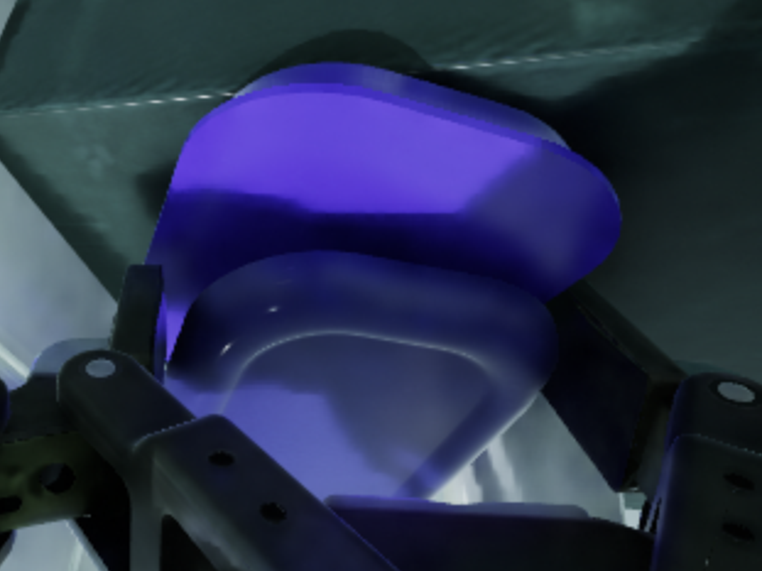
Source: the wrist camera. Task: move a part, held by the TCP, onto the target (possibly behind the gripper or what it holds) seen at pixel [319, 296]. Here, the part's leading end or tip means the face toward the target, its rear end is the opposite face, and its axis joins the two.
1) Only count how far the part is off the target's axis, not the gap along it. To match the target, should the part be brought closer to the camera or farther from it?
Closer
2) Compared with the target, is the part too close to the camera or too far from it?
Too far
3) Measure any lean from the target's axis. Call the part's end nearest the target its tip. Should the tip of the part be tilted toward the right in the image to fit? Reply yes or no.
yes
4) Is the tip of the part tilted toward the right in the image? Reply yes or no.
no
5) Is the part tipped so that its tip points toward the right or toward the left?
Its tip points toward the left.
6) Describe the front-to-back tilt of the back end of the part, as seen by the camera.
Leaning toward the camera
